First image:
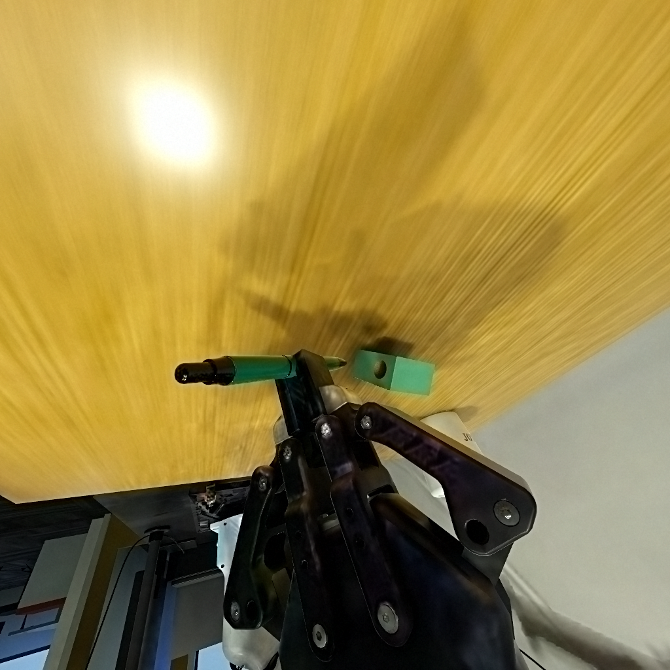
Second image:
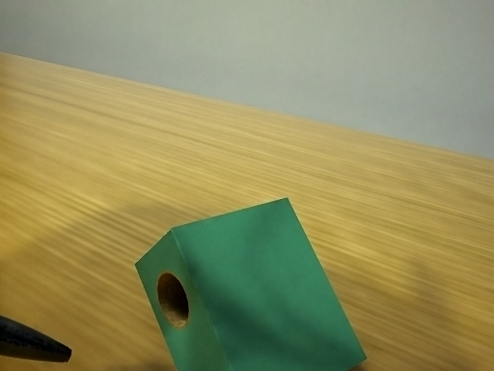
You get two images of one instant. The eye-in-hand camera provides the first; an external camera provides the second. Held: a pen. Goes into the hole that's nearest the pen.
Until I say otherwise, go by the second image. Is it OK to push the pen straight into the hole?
Not yet. Tilt the pen's tail end 36° toward the bottom of the picture, pivoting on its leading end. Shift the pen 4.7 mm toward the top of the picture. Then guide it straight in.

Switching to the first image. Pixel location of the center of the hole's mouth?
[380, 369]

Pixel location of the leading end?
[345, 362]

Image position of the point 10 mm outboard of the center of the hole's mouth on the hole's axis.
[370, 367]

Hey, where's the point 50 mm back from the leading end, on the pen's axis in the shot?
[315, 364]

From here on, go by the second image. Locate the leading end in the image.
[70, 356]

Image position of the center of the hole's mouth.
[172, 299]

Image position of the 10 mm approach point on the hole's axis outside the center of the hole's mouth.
[142, 310]

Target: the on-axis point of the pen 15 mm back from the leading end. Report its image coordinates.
[11, 339]

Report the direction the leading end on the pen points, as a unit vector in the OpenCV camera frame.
[0.82, 0.40, 0.40]

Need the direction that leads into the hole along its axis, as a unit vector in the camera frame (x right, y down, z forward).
[0.75, -0.17, 0.64]

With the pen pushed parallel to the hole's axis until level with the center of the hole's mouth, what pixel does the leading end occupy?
[179, 315]

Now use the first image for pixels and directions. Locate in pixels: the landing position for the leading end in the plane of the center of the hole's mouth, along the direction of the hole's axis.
[376, 368]

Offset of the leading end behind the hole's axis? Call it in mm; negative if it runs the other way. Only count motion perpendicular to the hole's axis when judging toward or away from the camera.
4.8

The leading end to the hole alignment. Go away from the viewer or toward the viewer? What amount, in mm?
Toward, 4.8 mm
